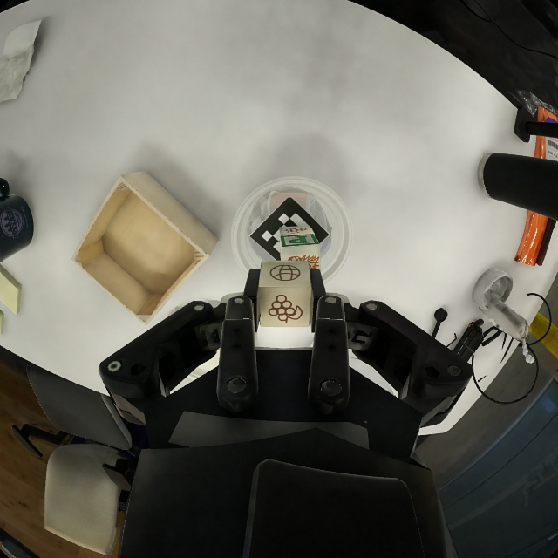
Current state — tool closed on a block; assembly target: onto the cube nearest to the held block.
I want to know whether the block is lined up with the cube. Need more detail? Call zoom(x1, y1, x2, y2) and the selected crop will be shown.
zoom(200, 220, 320, 340)
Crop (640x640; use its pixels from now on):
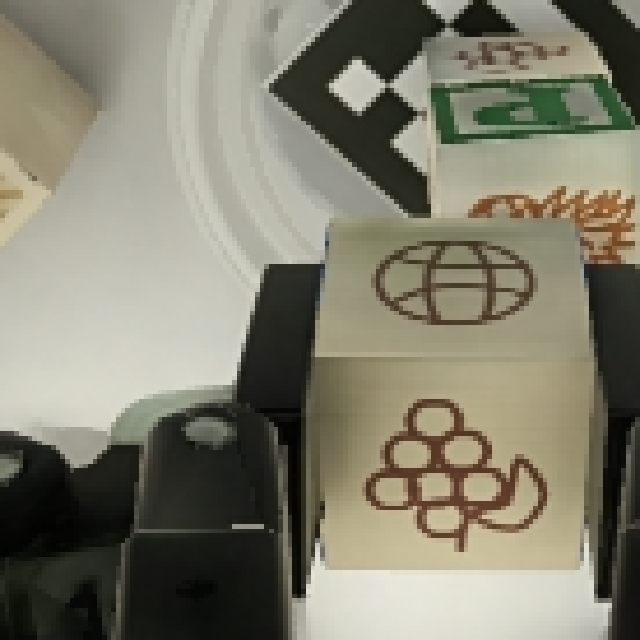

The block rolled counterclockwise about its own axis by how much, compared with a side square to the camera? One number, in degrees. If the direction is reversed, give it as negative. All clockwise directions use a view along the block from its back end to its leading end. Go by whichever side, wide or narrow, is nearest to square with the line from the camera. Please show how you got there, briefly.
Across its leading end, its midline runs from [332, 319] to [572, 320]
Square to the camera, that would run from [332, 321] to [572, 319]
So it's rolled about 1° clockwise
Answer: -1

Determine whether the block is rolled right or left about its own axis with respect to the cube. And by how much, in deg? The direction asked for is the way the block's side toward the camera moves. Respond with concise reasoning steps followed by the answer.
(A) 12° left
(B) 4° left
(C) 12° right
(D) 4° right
Across its leading end, its midline runs from [332, 319] to [572, 320]
Matched to the cube, that would run from [332, 325] to [572, 314]
So it's rolled about 4° right
Answer: D

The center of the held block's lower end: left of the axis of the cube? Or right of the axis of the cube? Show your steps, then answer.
Leading end at [452, 320], cube at [543, 232]
Gap along the axis ≈ 32.1 mm
Pushed straight on, it lands at [437, 223]
Its miss has a component of 101.0 px left
Scale that way ≈ 6.95 px/mm
Offset = 101.0 / 6.95 = 14.5 mm
Answer: left

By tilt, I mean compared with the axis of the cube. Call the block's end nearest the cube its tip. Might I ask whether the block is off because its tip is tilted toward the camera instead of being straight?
Yes

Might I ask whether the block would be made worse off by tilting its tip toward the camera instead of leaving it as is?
Yes

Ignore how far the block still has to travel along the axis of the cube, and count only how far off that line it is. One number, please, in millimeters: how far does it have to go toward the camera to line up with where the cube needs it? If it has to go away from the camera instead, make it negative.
-5.3 mm

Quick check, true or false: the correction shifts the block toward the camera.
False

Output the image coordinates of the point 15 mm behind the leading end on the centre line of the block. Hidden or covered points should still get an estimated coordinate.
[452, 392]

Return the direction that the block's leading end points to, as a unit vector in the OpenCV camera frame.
[0.01, -0.55, 0.84]
